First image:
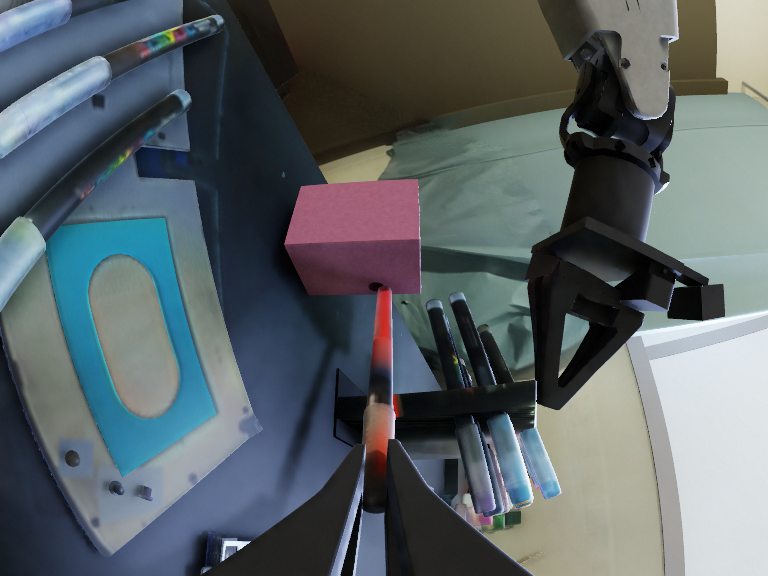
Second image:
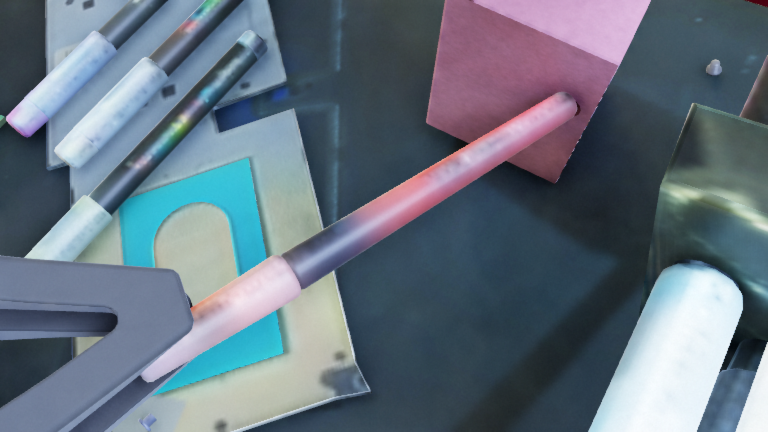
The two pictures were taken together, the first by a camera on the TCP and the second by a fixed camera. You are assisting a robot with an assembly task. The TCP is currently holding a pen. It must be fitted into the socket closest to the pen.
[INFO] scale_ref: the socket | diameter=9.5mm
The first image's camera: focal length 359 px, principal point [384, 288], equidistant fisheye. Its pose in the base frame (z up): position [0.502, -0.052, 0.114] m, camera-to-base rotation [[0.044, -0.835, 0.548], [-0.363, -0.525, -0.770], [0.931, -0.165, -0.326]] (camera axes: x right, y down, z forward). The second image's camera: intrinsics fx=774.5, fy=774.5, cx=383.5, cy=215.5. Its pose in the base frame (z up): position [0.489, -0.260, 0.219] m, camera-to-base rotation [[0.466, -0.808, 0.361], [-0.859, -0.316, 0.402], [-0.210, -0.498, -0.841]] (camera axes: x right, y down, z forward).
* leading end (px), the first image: [384, 290]
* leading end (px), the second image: [569, 102]
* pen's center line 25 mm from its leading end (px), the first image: [383, 314]
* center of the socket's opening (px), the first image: [376, 287]
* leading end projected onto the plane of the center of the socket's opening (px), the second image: [572, 97]

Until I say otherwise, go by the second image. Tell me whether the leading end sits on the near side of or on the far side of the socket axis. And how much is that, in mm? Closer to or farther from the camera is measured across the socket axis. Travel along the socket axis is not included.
4.8 mm to the near side

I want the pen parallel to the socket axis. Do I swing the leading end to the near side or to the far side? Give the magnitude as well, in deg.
3° to the near side

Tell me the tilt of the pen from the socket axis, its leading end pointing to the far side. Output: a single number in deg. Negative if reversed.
3
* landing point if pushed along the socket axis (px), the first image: [384, 287]
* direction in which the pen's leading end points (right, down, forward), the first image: [0.02, -0.49, 0.87]
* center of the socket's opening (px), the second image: [564, 105]
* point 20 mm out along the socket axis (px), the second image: [535, 162]
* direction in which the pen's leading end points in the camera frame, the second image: [0.81, -0.50, 0.30]

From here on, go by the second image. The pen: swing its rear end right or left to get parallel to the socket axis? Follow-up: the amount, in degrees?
27° right

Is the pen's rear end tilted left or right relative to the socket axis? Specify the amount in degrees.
27° left
